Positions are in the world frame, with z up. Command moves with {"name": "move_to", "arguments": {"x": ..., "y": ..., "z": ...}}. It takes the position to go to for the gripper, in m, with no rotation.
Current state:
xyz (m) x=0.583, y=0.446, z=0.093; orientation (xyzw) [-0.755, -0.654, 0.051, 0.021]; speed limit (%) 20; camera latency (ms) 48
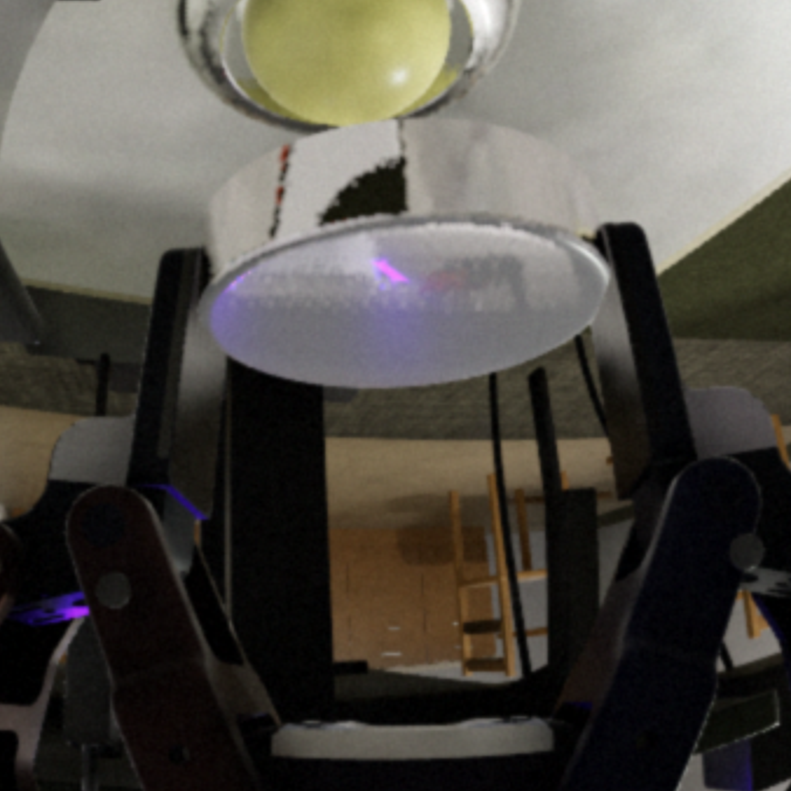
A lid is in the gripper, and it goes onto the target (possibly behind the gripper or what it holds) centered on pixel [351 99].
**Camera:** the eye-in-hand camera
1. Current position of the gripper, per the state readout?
x=0.583, y=0.446, z=0.093
